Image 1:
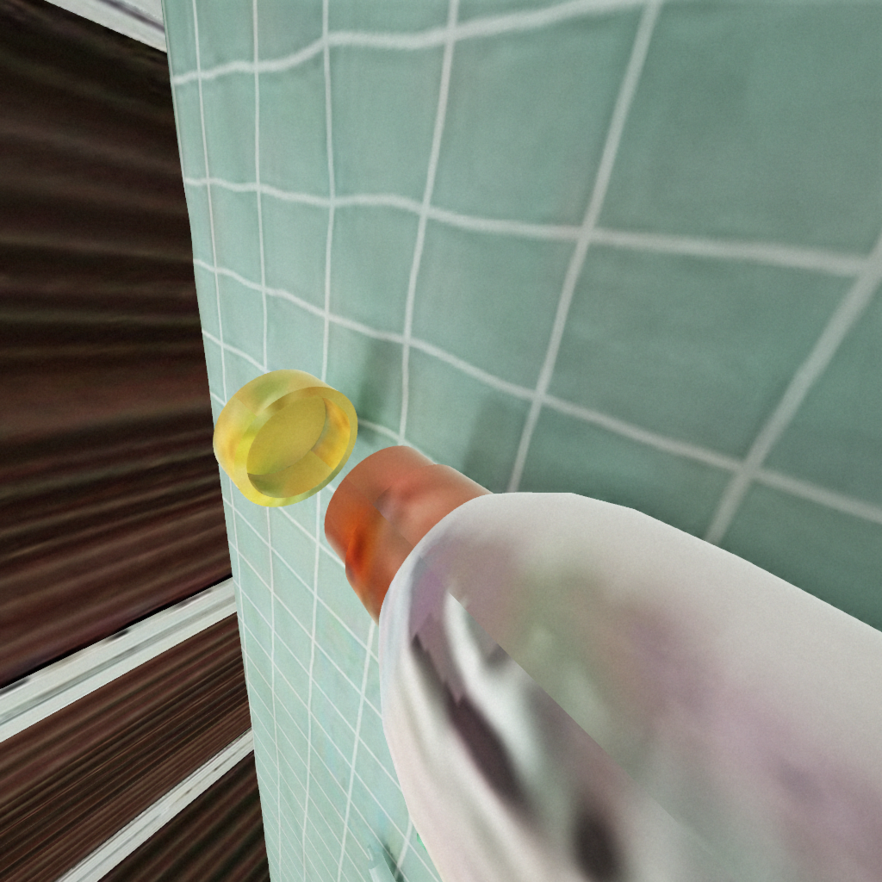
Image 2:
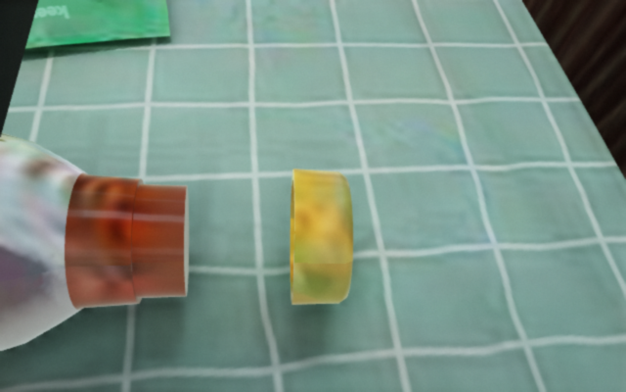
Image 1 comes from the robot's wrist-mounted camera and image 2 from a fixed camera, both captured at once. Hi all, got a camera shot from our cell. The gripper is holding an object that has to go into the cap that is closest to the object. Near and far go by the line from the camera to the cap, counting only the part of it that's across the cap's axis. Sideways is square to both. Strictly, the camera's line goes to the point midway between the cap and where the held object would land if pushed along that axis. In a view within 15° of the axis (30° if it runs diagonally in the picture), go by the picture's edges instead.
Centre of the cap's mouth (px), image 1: [303, 449]
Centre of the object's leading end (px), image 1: [381, 501]
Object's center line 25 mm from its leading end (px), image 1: [441, 556]
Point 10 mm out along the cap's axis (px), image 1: [322, 464]
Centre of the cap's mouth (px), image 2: [292, 235]
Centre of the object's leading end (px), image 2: [187, 240]
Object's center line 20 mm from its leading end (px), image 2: [120, 241]
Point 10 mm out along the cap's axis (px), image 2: [261, 235]
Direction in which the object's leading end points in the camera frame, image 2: [0.97, 0.01, 0.25]
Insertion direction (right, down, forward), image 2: [1.00, 0.01, 0.09]
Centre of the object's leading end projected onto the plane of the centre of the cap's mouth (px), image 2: [292, 240]
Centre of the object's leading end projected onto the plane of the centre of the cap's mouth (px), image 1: [312, 445]

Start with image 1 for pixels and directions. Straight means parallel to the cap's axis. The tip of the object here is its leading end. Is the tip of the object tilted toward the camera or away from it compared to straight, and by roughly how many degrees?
Away from the camera, 8.7°

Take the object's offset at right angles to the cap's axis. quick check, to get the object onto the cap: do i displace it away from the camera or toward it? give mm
toward the camera, 1.8 mm

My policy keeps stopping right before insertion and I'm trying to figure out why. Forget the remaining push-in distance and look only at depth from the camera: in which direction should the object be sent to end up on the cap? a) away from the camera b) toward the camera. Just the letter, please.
b

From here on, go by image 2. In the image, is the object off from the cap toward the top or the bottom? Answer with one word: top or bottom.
bottom

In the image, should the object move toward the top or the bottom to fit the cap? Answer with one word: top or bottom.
top
